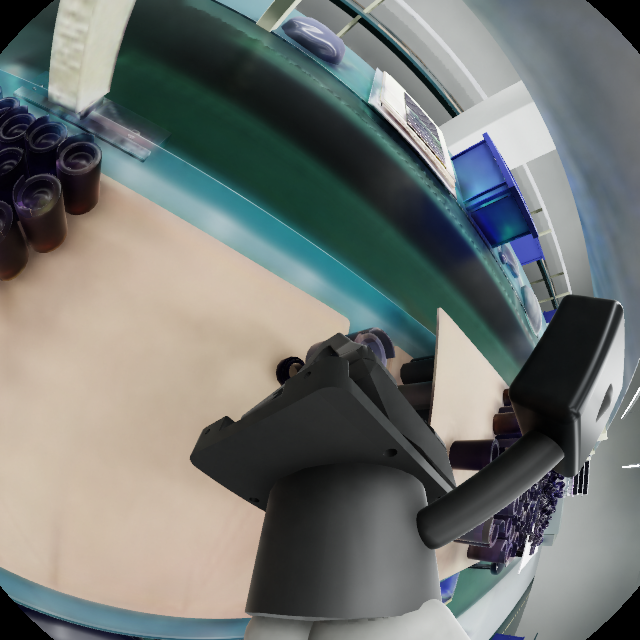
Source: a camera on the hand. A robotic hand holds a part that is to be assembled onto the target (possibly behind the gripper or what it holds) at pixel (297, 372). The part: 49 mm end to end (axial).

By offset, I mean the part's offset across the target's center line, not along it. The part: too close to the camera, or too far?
Too far
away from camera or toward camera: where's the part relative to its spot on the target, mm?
away from camera, 3.0 mm
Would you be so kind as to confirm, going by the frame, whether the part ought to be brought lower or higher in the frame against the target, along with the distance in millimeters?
Lower, 2.3 mm
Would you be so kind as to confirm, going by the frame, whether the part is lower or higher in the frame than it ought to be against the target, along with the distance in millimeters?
Higher, 2.3 mm
